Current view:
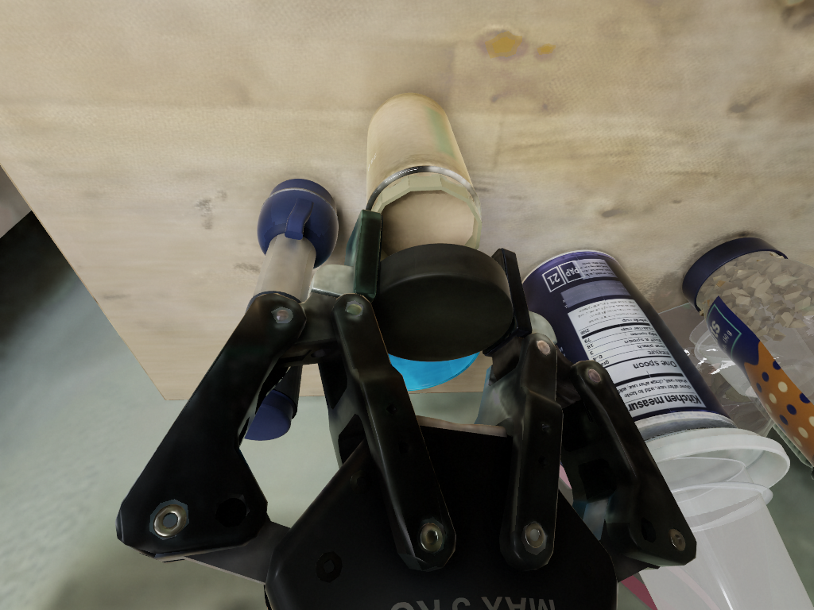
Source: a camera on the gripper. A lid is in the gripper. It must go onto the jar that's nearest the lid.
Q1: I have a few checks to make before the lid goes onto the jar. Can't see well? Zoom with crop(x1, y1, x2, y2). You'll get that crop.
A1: crop(310, 150, 590, 430)
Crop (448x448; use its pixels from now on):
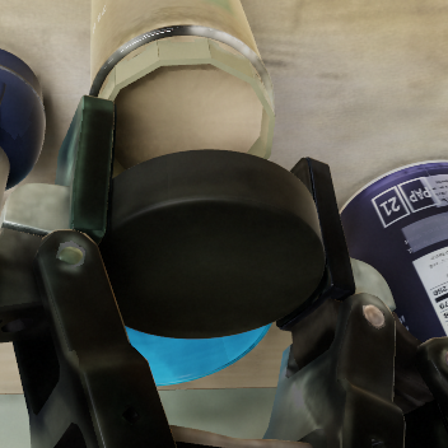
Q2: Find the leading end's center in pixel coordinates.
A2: (199, 231)
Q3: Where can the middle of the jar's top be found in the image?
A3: (184, 140)
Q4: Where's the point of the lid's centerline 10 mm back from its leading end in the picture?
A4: (202, 268)
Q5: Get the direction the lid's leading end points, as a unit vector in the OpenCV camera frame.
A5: [-0.01, -0.79, 0.62]
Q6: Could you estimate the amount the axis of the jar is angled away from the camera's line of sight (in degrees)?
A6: 35
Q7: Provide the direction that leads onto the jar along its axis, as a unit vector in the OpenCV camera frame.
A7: [-0.05, -0.70, 0.72]
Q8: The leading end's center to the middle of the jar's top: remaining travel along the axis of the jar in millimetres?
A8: 27.2 mm
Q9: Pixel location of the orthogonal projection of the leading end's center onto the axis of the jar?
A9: (194, 214)
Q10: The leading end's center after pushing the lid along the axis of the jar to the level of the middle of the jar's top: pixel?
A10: (189, 156)
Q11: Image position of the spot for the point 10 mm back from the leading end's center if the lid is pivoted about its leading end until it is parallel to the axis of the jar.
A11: (204, 263)
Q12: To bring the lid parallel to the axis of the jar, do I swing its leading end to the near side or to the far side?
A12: Far side
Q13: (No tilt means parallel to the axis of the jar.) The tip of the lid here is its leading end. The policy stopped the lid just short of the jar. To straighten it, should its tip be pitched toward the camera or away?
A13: Its tip should be pitched away from the camera.
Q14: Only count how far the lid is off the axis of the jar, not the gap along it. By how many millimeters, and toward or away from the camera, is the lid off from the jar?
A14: 5.1 mm away from the camera.
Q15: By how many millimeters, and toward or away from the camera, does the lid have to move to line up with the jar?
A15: 5.1 mm toward the camera.
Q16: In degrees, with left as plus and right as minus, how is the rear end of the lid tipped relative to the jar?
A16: +3°
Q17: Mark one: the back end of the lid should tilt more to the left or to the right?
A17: right
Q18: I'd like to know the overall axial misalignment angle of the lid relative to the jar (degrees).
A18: 8
